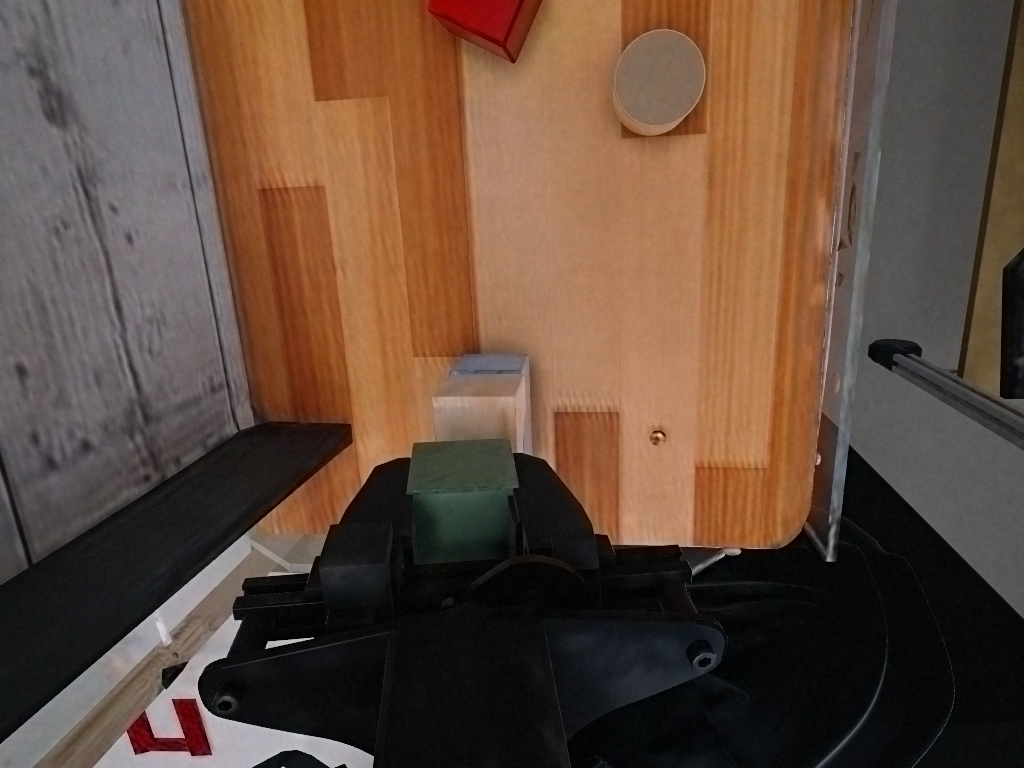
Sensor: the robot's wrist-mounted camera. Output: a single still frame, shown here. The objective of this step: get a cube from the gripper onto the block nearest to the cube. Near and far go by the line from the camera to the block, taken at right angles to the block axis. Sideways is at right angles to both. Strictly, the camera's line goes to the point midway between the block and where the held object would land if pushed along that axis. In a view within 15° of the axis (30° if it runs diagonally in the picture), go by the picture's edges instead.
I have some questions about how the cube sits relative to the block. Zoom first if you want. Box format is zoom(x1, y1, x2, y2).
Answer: zoom(340, 380, 600, 640)
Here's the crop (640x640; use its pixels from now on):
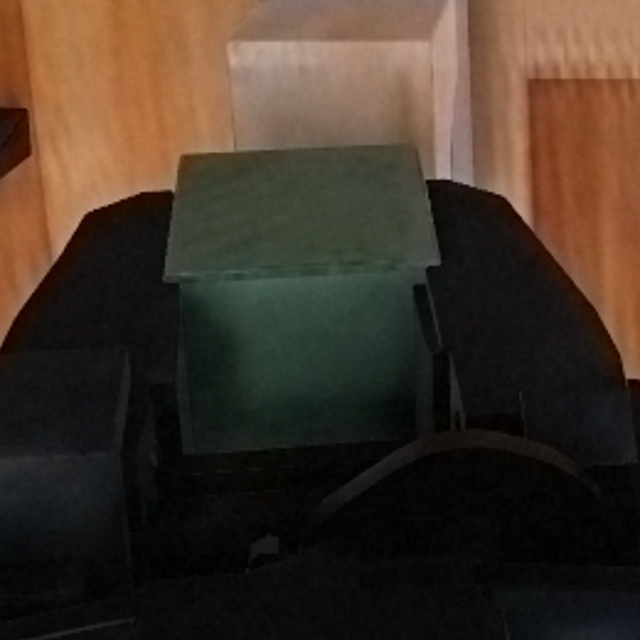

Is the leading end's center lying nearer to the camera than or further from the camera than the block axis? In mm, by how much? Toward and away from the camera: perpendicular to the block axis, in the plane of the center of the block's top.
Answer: Further, 0.7 mm

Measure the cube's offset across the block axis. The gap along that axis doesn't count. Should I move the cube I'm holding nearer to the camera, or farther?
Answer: I should move it nearer.

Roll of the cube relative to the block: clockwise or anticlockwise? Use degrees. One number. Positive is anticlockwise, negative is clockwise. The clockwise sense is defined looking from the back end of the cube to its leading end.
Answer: -2

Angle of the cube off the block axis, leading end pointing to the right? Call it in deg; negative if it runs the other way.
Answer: -13

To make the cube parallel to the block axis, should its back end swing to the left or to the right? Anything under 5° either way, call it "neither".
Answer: Left
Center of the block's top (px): (332, 147)
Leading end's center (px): (304, 257)
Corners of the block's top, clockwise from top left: (222, 40), (431, 39), (441, 251), (239, 248)
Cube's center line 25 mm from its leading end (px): (307, 373)
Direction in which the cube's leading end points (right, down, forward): [-0.09, -0.35, 0.93]
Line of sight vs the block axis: 24°
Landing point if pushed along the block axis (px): (350, 161)
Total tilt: 14°
